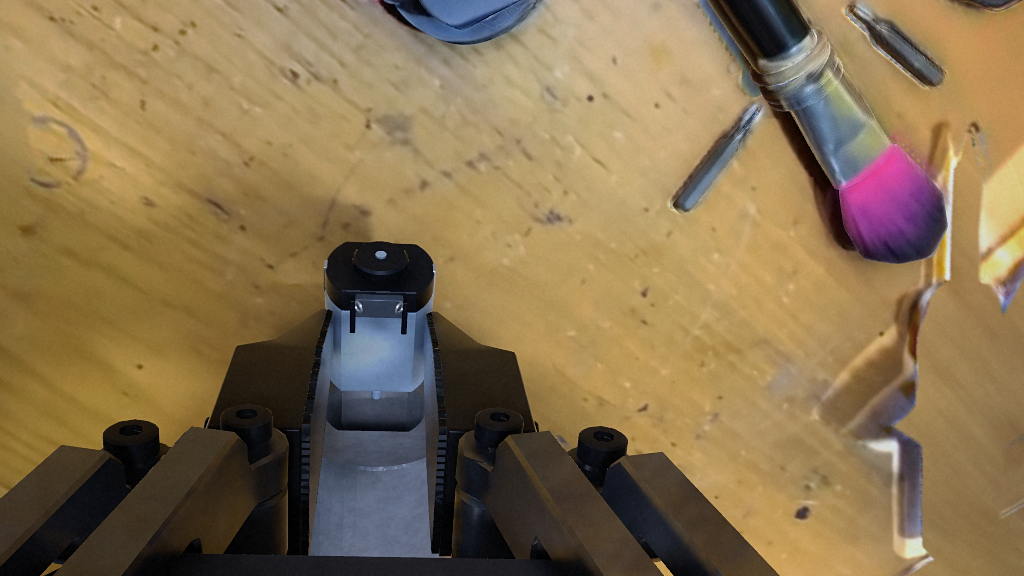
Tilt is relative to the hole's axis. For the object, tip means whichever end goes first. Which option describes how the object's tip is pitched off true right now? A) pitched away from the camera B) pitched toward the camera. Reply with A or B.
A

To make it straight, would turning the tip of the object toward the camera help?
Yes

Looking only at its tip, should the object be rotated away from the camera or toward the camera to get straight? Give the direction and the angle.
Toward the camera, 9°
